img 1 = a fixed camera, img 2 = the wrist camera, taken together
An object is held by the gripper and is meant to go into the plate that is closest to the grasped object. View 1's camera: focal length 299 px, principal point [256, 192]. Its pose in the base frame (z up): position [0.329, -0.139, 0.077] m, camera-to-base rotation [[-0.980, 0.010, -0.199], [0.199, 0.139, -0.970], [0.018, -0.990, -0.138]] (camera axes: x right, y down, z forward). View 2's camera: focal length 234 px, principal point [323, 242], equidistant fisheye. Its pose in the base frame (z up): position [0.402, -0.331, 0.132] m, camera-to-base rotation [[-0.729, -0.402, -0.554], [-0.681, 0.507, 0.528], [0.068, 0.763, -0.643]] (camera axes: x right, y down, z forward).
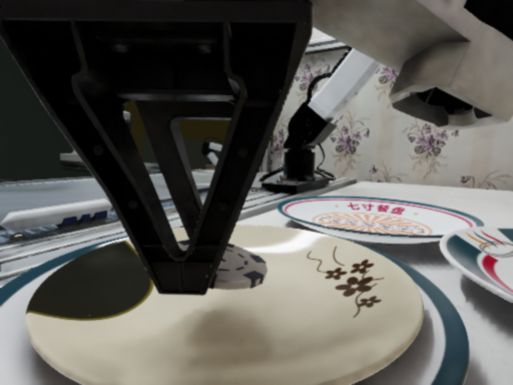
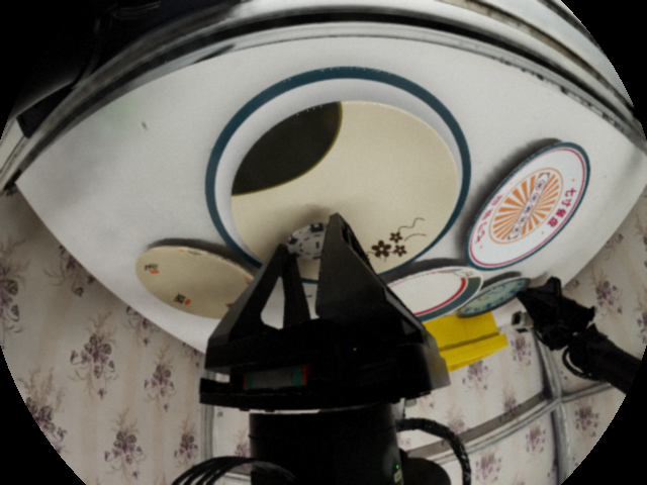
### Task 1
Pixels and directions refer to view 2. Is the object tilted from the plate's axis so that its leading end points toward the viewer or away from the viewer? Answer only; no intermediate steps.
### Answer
toward

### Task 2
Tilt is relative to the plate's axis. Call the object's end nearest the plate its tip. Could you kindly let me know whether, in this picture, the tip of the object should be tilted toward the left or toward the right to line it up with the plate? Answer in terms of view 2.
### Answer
The tip should be tilted toward the right.

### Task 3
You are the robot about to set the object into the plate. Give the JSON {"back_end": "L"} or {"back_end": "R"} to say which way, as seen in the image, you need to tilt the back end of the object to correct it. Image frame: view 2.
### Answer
{"back_end": "L"}

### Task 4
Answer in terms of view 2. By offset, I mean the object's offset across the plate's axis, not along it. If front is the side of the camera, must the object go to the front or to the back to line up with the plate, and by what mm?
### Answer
To the front, 7.2 mm.

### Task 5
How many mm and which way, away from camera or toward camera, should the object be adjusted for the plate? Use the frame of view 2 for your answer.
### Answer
7.2 mm toward the camera.

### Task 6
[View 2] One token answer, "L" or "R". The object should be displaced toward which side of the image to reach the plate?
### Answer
R

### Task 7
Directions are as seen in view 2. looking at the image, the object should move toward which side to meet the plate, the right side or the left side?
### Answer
the right side
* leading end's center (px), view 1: [215, 265]
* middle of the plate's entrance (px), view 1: [233, 264]
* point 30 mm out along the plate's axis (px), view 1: [234, 200]
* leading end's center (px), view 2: [316, 241]
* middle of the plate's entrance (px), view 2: [350, 218]
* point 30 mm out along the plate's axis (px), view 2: [358, 255]
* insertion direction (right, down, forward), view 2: [-0.07, -0.76, 0.64]
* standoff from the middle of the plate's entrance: 9.2 mm
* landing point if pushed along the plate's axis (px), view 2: [315, 230]
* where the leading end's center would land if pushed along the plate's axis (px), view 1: [215, 288]
